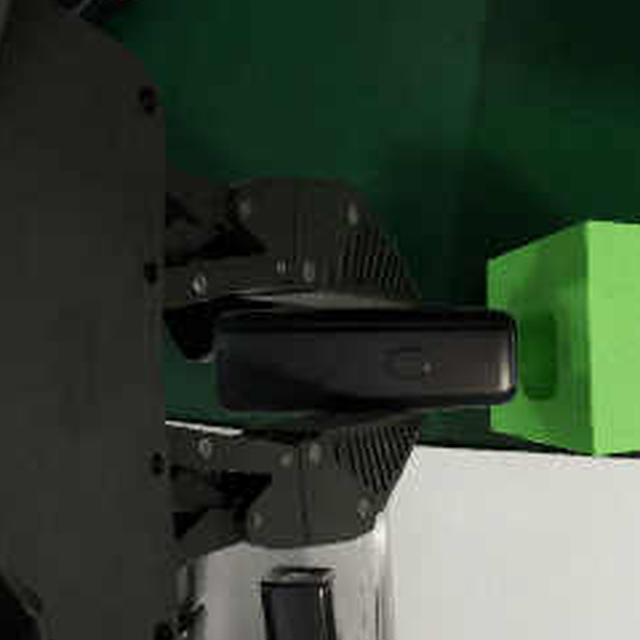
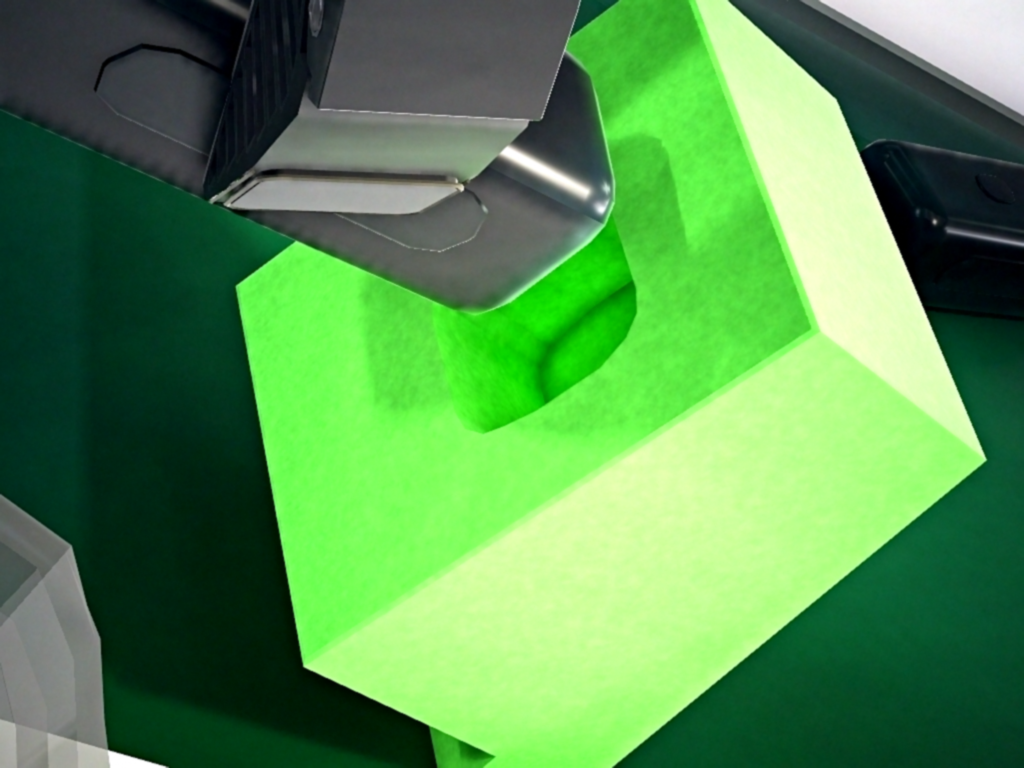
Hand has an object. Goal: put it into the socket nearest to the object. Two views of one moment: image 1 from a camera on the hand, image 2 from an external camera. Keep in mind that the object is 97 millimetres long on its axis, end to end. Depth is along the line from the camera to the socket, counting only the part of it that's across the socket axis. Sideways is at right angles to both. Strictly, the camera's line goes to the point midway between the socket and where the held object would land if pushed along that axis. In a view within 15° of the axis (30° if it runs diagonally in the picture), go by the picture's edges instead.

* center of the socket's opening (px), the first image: (536, 353)
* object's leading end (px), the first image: (510, 354)
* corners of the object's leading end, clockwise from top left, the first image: (501, 312), (521, 314), (521, 402), (502, 389)
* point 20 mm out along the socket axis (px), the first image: (486, 355)
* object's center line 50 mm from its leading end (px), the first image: (362, 358)
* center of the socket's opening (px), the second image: (530, 304)
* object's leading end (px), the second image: (541, 196)
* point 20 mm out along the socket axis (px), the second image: (443, 245)
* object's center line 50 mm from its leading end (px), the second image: (257, 54)
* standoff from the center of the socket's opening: 1.7 cm
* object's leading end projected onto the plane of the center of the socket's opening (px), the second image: (612, 249)
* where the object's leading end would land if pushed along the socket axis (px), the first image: (554, 353)
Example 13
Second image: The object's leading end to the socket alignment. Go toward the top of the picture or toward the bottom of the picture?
down
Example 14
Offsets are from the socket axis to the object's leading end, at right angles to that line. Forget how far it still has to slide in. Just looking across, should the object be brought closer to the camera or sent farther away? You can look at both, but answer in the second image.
farther away
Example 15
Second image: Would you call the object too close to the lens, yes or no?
Yes
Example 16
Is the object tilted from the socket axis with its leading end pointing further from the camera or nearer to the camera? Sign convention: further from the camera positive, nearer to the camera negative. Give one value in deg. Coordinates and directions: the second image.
-4
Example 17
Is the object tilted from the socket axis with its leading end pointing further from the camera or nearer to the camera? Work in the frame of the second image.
nearer
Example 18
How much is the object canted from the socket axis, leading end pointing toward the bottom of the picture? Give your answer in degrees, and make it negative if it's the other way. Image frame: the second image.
-8
